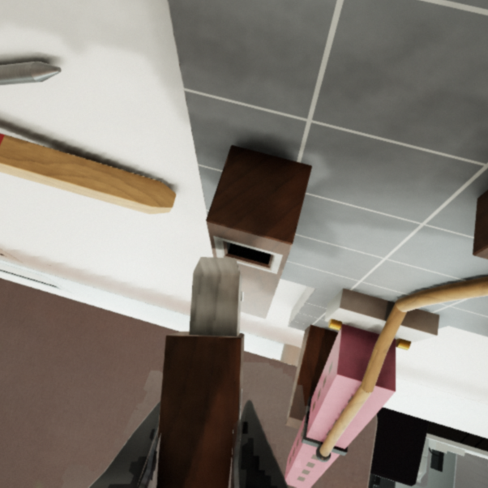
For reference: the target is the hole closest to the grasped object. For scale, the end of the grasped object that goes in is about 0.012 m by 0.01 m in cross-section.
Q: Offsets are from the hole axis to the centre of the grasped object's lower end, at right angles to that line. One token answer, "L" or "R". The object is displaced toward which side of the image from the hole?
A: L
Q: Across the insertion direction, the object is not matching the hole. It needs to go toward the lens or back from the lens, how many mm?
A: Back from the lens, 2 mm.
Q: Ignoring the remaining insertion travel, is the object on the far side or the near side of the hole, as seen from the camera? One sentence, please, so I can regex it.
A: It is on the near side.
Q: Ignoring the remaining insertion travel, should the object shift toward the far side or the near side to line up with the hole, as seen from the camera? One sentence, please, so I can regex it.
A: It should shift toward the far side.
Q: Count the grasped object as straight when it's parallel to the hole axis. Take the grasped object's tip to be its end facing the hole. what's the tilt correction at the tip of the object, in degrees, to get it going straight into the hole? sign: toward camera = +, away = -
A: -7°
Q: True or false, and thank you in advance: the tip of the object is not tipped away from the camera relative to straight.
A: True
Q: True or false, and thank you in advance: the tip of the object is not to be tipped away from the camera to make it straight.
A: False
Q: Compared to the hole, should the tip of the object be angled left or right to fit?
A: Right.
